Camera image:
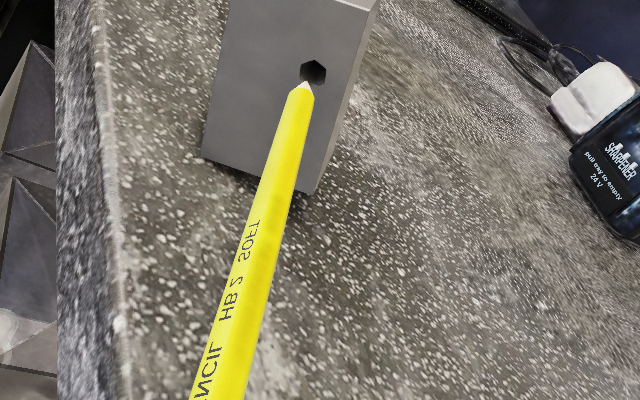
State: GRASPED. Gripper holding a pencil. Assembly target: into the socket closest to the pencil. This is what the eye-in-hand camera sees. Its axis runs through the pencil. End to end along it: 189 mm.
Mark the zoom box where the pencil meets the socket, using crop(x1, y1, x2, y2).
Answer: crop(240, 20, 350, 130)
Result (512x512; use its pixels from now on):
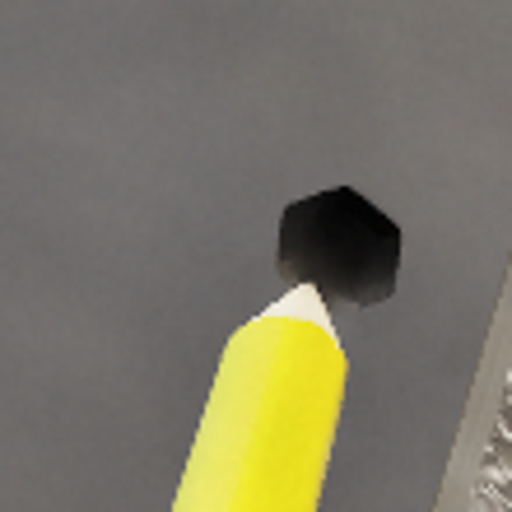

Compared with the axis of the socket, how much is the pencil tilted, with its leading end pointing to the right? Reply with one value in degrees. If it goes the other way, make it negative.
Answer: -7

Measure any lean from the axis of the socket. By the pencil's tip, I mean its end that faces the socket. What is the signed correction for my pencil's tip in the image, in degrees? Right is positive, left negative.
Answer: 7°

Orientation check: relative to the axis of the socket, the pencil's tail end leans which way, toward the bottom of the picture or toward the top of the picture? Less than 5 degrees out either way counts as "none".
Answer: none

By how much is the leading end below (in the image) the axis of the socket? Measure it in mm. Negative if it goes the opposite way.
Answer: -2

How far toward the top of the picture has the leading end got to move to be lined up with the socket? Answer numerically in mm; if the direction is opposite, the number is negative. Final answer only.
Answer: -2

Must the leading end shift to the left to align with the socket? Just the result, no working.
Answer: Yes
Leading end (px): (310, 282)
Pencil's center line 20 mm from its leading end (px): (273, 415)
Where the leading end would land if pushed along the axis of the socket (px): (349, 227)
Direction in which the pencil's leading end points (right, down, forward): [0.08, -0.51, 0.86]
